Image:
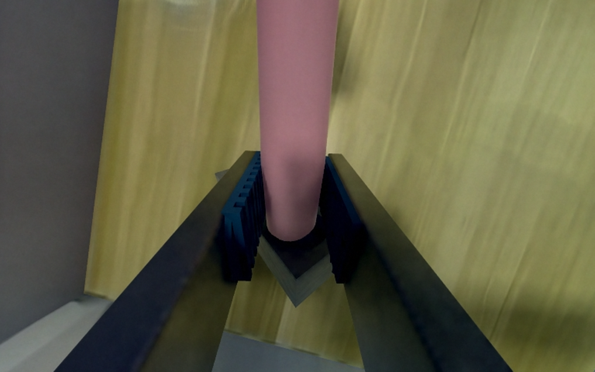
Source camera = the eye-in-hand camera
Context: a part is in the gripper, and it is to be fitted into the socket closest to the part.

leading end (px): (291,225)
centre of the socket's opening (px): (303,227)
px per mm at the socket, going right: 2.0
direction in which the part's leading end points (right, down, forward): [-0.03, 0.81, 0.58]
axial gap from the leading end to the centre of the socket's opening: 3.5 mm
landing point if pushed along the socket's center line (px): (291,230)
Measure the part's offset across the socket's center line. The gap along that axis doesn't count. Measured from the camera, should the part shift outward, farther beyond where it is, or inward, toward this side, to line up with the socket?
Outward
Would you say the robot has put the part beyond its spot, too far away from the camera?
No
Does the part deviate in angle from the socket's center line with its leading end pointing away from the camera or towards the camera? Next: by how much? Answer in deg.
0°
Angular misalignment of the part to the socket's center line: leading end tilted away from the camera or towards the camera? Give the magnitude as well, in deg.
0°
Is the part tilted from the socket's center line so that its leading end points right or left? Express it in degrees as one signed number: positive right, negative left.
-1
